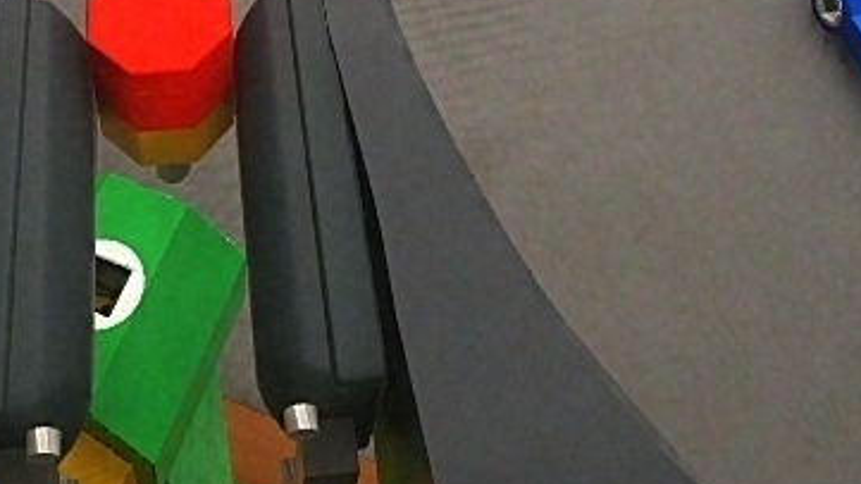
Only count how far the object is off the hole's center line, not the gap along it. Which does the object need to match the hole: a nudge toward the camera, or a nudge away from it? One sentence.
It needs a nudge toward the camera.

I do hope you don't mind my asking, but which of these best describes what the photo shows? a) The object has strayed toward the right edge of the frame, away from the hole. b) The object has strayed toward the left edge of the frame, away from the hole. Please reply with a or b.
a
